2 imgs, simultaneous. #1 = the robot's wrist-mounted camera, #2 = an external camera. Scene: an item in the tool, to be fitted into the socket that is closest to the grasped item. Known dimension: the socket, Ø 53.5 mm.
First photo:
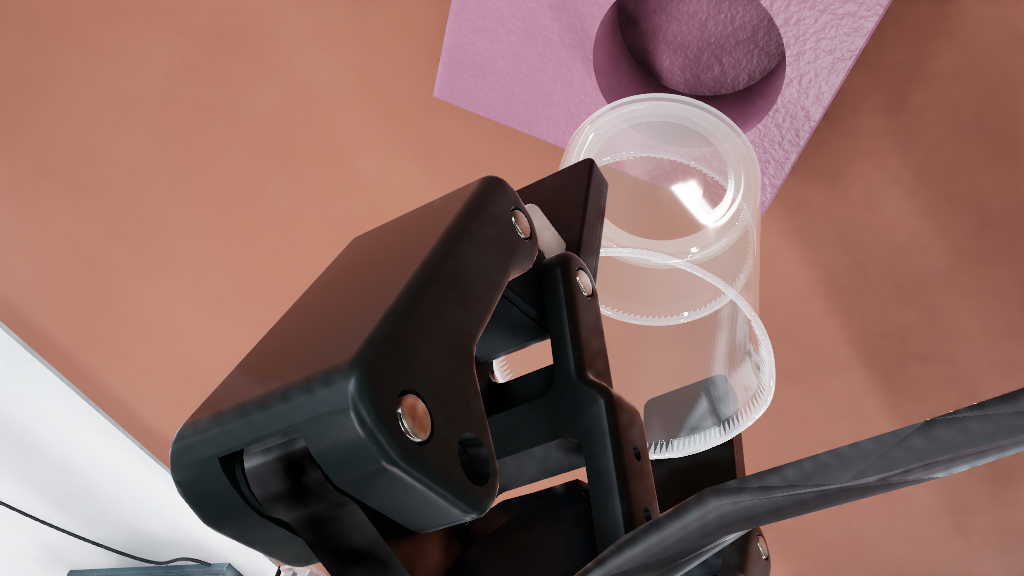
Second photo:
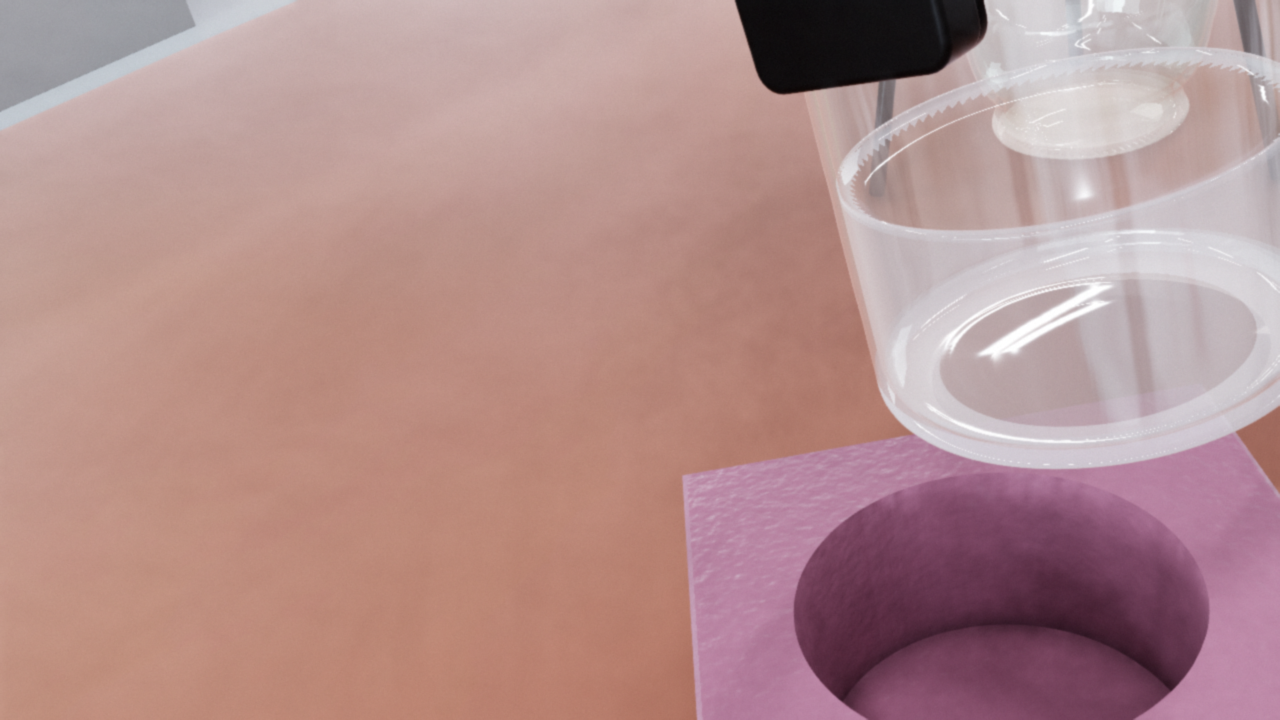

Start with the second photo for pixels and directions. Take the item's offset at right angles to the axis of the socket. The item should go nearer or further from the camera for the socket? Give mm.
Nearer, 7.8 mm.
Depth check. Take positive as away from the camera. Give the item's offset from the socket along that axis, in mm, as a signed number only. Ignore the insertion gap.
+7.8
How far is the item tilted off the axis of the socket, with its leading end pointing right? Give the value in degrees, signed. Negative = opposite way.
6
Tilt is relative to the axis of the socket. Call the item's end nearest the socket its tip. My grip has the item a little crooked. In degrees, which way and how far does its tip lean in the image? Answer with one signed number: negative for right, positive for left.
-6°
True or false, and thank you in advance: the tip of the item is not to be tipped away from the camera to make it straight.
False
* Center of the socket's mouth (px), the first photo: [686, 66]
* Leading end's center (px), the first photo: [659, 179]
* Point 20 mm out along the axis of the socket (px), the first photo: [672, 102]
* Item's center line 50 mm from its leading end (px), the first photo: [637, 298]
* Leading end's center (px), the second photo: [1093, 355]
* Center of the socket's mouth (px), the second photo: [992, 594]
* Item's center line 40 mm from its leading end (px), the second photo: [1041, 45]
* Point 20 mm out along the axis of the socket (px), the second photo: [980, 476]
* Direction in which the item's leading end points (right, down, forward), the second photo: [0.29, 0.86, 0.43]
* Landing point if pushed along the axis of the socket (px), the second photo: [1101, 553]
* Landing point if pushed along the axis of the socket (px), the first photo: [680, 117]
